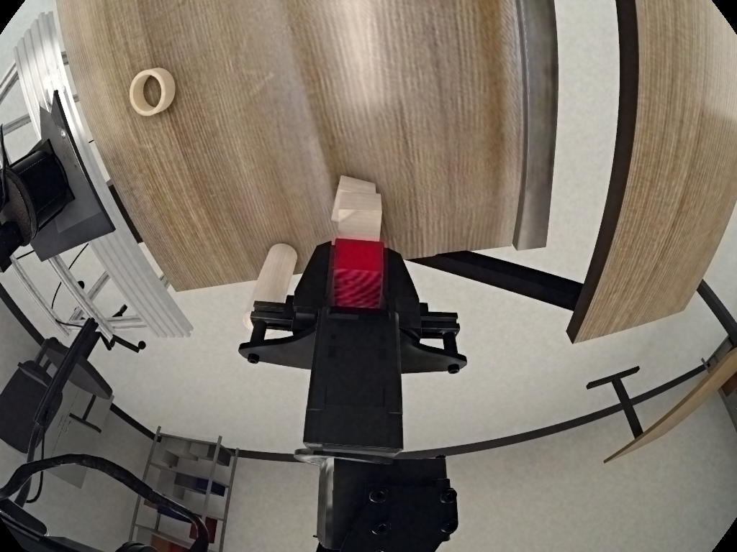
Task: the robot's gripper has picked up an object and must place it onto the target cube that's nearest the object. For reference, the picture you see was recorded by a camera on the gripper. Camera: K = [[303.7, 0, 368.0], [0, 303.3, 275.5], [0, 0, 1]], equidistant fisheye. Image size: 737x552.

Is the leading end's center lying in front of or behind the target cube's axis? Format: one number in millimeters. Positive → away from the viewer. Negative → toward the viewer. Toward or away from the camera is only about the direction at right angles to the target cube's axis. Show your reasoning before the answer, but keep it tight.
Leading end at (357, 260), target cube at (359, 228)
Gap along the axis ≈ 36.8 mm
Pushed straight on, it lands at (359, 228)
Its miss has a component of 0.1 px toward the viewer
Scale that way ≈ 1.22 px/mm
Offset = 0.1 / 1.22 = 0.1 mm
=> -0.1
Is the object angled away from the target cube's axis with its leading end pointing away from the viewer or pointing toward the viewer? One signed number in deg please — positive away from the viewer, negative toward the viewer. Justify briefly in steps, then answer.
Leading end at (357, 260)
20 mm back along its center line: (357, 280)
If it were straight, that would be at (356, 282)
The difference has a component of 1.7 px toward the viewer
At about 1.37 px/mm, that's 1.7 / 1.37 = 1.2 mm
Its tail end leans asin(1.2 / 20) = 3° that way, so its leading end points away from the viewer
=> 3
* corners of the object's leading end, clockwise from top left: (335, 237), (384, 241), (378, 281), (333, 277)
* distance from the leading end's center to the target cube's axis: 0.1 mm
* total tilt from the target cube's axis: 4°
